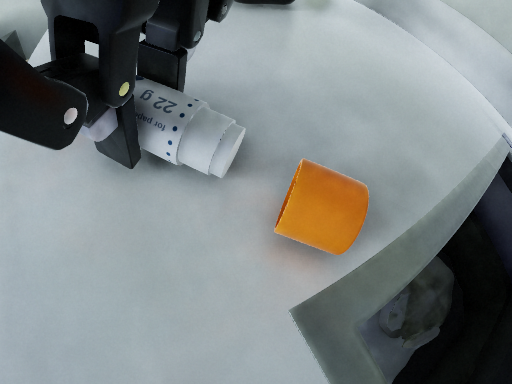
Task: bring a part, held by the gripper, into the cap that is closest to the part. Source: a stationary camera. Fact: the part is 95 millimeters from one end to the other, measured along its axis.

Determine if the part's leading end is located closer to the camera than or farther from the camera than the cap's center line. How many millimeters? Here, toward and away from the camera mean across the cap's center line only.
Can't tell exactly from this view: somewhere between 5.0 mm closer and 17.0 mm farther. I'd look again from closer, or from another side.

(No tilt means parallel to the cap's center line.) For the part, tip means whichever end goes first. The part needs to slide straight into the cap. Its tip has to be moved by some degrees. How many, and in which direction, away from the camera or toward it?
7 degrees, toward the camera.

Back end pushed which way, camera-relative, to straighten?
Away from the camera.

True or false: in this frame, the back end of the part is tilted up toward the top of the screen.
True

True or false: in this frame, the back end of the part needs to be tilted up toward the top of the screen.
False
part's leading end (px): (233, 153)
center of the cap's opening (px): (288, 194)
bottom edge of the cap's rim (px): (275, 227)
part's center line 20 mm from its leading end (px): (188, 132)
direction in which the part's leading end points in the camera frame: [0.90, 0.43, 0.05]
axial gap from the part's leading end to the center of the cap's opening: 24.9 mm
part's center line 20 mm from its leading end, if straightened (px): (188, 137)
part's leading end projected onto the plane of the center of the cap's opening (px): (294, 176)
